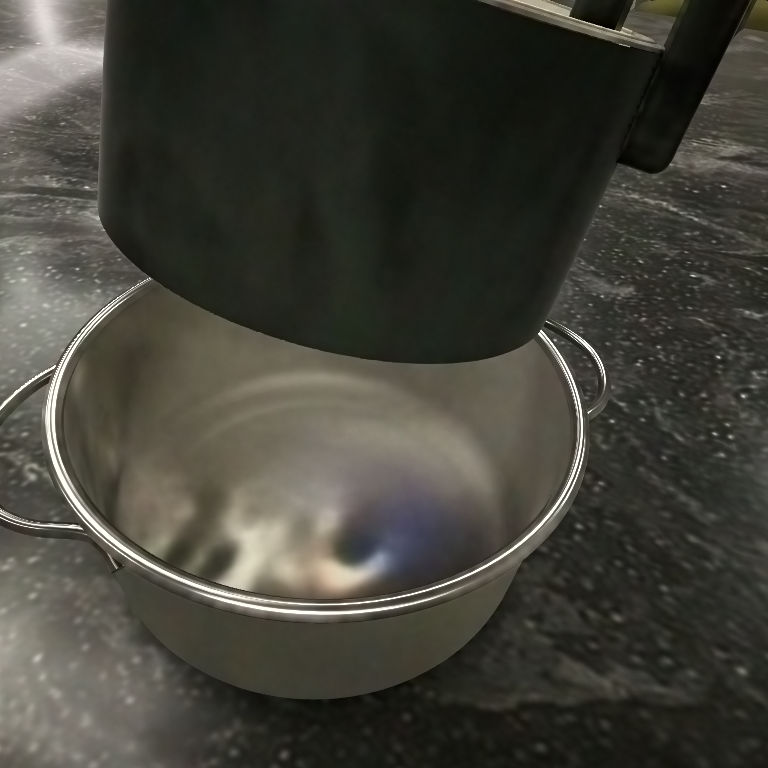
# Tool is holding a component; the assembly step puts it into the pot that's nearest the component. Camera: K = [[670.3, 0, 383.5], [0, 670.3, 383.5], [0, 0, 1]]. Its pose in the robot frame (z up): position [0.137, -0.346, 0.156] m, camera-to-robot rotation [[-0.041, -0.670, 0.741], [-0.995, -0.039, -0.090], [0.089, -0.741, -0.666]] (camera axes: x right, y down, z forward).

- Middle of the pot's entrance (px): (327, 373)
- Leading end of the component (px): (337, 236)
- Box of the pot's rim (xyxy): [58, 244, 574, 598]
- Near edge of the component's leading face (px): (339, 356)
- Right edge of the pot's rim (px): (570, 384)
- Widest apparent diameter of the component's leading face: 463 px
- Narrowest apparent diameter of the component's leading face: 181 px
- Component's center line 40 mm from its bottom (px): (393, 16)
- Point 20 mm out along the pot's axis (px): (330, 303)
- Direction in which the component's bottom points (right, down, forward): [-0.27, 0.80, 0.54]
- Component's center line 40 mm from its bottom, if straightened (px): (348, 13)
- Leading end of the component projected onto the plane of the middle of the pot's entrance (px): (330, 374)
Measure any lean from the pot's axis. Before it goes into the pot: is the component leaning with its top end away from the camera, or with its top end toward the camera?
away
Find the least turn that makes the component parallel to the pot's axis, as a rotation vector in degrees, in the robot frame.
[-11, -7, 0]
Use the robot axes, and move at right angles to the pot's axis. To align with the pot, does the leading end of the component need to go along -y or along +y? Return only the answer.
+y
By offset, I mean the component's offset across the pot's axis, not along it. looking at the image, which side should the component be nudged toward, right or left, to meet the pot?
left
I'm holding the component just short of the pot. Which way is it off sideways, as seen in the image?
Right.
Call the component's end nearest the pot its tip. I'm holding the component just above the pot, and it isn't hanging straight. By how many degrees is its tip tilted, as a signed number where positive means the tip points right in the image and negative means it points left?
-11°
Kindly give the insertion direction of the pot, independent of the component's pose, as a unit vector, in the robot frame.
[0.00, 0.00, -1.00]
